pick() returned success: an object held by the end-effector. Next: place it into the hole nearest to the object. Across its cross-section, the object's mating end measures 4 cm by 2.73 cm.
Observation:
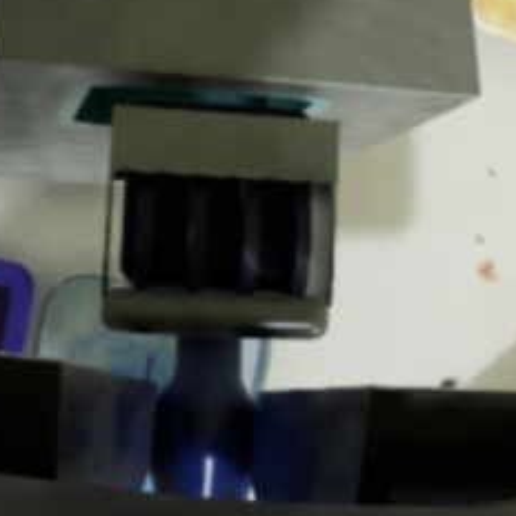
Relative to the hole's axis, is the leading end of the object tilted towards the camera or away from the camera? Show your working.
If it were straight, the object would be seen about 75° from end-on
It's seen about 80° from end-on
Its tail end leans 80 - 75 = 5° away from the camera, so its leading end points towards the camera
So: Towards

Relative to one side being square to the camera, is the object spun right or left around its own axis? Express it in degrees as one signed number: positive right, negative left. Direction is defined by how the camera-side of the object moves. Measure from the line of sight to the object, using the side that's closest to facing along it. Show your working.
Across its leading end, its midline runs from x=135, y=101 to x=304, y=113
Square to the camera, that would run from x=135, y=103 to x=305, y=111
So it's rolled about 7° right
So: 7

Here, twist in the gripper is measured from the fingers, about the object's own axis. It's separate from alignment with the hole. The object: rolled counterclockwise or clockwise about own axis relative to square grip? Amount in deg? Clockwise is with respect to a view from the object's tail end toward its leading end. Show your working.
Across its leading end, its midline runs from x=135, y=101 to x=304, y=113
Square in the fingers, that would run from x=135, y=102 to x=305, y=111
So it's rolled about 6° clockwise
So: 6 degrees clockwise

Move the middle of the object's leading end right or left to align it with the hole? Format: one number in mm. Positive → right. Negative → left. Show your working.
Leading end at x=220, y=107, hole at x=188, y=112
Gap along the axis ≈ 2.4 mm
Pushed straight in, it lands at x=220, y=94
Its miss has a component of 32.1 px right
Scale that way ≈ 5.12 px/mm
Offset = 32.1 / 5.12 = 6.3 mm
So: -6.3

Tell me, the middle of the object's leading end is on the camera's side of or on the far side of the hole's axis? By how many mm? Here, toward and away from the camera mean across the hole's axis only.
12.9 mm to the camera's side

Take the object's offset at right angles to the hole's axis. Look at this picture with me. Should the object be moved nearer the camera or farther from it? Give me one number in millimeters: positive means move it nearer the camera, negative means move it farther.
-12.9 mm

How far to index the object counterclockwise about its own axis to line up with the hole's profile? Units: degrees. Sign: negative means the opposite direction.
-10

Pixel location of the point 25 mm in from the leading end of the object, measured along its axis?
x=213, y=241

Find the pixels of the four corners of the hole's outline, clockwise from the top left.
x=93, y=83, x=319, y=100, x=264, y=135, x=70, y=123

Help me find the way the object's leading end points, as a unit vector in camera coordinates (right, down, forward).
[0.05, -0.98, 0.17]
